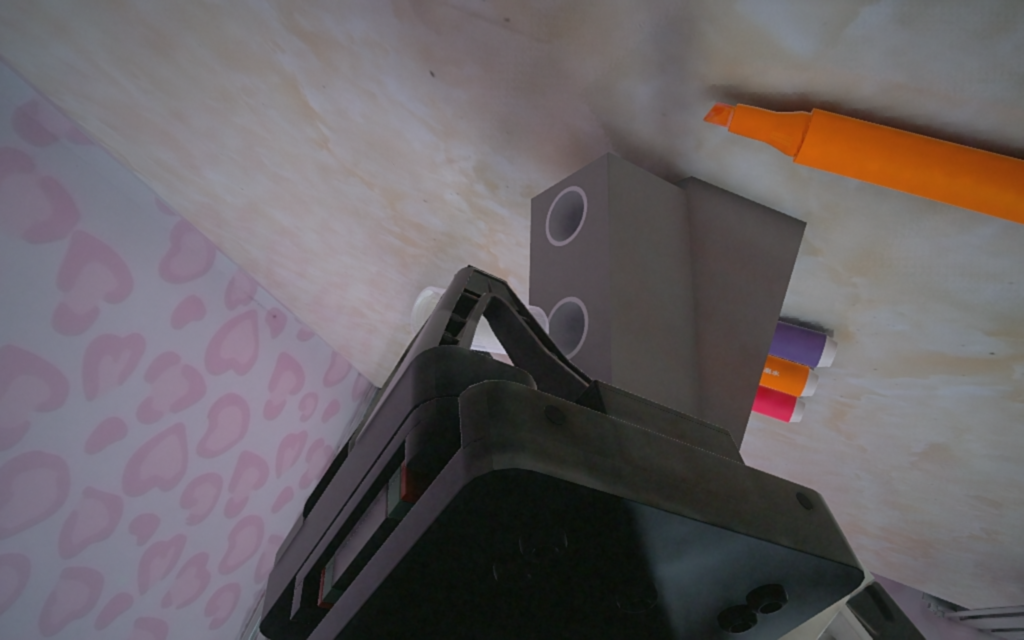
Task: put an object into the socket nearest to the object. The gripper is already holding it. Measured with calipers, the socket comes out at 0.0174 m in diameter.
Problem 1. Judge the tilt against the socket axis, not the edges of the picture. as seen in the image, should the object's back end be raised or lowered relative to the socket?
it should be raised.
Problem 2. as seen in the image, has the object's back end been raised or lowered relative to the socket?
it's been lowered.
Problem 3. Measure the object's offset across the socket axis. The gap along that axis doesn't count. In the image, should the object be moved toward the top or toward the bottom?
Top
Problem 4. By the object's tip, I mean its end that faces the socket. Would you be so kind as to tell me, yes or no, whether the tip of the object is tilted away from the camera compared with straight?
Yes
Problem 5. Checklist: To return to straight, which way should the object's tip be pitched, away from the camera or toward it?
The tip should be pitched 4° toward the camera.
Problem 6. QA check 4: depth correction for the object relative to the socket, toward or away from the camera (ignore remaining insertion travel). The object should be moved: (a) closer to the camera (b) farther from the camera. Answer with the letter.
b
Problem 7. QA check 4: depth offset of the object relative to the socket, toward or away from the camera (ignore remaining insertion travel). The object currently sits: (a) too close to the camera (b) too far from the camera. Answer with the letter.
a
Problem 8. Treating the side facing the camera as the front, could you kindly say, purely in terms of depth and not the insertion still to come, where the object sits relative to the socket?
In front of it
